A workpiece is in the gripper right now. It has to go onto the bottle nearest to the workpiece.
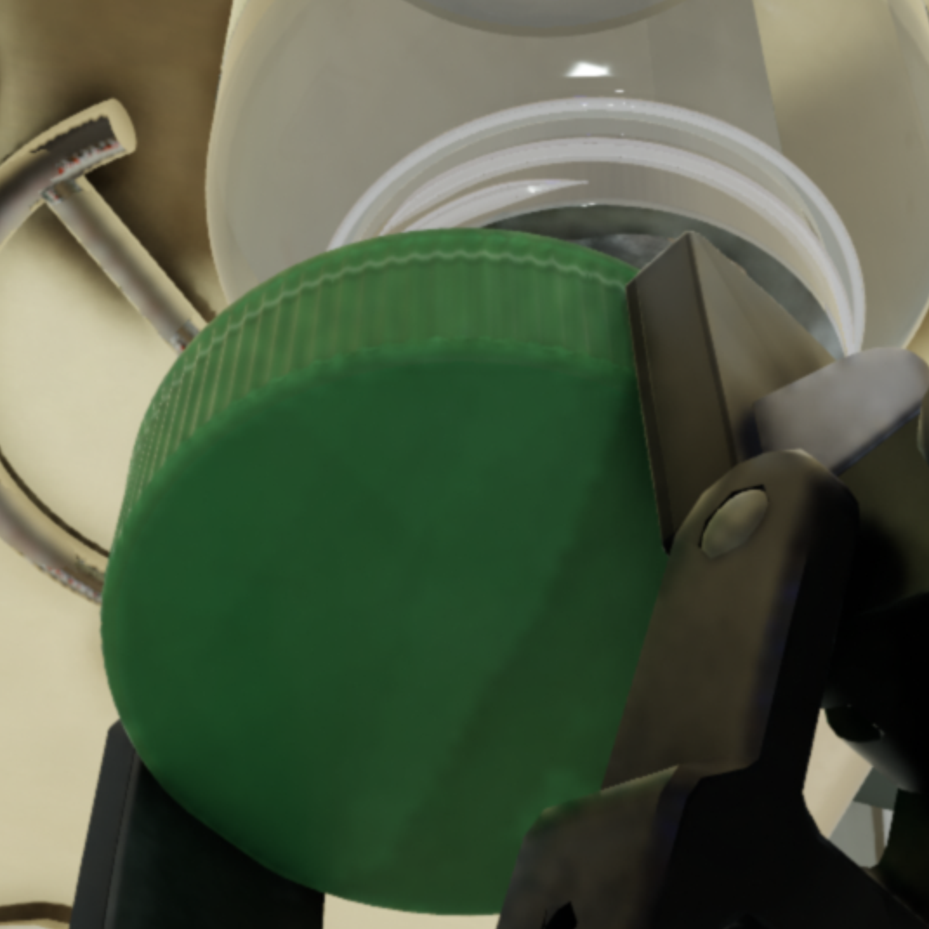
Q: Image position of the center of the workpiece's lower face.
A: (459,526)

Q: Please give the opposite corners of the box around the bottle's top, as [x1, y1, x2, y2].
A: [330, 201, 854, 600]

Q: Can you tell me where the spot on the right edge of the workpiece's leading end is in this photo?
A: (798,516)

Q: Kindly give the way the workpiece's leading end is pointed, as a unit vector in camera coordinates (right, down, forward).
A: [0.05, -0.54, 0.84]

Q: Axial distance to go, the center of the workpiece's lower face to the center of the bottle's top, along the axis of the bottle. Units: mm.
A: 17.2 mm

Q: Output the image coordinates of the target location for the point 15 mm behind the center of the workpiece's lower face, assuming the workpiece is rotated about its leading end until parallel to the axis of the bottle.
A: (458,650)

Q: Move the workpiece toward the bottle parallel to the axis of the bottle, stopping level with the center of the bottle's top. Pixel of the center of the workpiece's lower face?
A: (461,401)

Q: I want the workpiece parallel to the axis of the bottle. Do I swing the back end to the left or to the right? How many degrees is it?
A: left, 1°

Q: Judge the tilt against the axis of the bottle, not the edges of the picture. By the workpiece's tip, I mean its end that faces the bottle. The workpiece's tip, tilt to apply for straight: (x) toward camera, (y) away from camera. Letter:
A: x

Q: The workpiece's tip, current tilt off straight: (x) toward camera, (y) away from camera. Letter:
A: y

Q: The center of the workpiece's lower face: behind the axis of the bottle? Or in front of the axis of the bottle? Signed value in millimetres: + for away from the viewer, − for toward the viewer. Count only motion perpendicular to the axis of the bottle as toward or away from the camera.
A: -2.4
